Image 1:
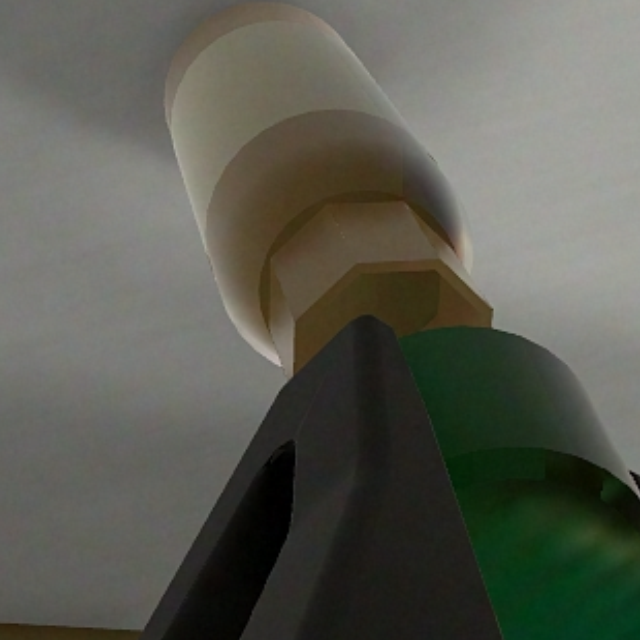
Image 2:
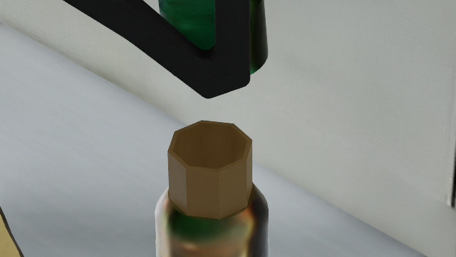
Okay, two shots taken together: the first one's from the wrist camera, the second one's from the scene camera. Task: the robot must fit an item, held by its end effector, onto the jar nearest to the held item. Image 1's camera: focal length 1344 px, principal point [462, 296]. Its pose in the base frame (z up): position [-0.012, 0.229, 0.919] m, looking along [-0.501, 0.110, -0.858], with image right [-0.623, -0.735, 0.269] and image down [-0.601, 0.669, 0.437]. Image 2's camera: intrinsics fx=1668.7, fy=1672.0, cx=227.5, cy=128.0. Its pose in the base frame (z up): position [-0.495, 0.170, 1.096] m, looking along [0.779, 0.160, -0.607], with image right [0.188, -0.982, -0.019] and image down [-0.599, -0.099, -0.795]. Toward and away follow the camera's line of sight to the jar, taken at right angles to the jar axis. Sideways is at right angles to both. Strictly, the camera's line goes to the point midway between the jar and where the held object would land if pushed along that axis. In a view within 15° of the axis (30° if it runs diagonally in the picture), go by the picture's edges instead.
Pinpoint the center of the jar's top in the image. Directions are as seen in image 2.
[209, 145]
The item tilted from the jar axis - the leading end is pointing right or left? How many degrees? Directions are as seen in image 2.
3° right
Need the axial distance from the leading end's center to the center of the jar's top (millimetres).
31
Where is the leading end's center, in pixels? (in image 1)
[452, 463]
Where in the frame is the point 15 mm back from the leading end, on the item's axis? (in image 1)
[481, 554]
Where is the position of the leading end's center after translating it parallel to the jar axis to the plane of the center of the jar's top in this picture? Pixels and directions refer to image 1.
[385, 323]
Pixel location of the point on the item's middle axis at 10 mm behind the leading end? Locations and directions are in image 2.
[214, 27]
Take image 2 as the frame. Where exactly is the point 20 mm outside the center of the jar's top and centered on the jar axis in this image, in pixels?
[208, 93]
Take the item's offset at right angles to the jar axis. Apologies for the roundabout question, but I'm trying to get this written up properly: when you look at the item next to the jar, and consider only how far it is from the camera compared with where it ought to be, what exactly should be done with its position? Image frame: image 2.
Move it closer to the camera
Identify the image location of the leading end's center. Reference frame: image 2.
[216, 56]
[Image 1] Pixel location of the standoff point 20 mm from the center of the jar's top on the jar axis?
[434, 440]
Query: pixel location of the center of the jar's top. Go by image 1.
[393, 354]
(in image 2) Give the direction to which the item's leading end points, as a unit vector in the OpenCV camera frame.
[0.08, 0.83, 0.55]
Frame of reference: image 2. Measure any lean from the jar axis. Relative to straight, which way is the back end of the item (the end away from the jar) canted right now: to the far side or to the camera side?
Far side
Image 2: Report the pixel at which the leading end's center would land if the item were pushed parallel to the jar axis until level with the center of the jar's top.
[219, 138]
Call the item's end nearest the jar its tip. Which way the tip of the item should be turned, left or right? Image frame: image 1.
It should be turned to the left.
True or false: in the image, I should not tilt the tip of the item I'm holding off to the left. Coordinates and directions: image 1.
False
